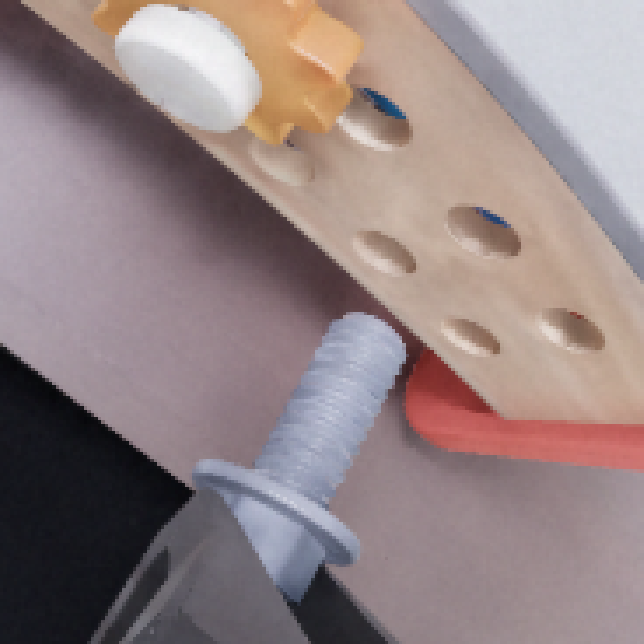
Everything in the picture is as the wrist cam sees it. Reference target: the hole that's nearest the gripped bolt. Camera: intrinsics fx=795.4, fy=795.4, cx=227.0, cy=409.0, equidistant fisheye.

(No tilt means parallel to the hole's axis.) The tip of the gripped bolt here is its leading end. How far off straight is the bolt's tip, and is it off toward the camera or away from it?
4.0°, away from the camera

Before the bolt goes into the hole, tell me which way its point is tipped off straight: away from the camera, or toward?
Away

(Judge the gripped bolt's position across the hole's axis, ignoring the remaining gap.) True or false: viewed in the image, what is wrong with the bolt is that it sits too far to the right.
False

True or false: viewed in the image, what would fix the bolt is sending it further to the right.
True

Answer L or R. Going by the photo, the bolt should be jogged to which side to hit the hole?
R

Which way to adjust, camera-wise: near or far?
Far.

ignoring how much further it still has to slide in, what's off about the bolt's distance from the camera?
it's too close
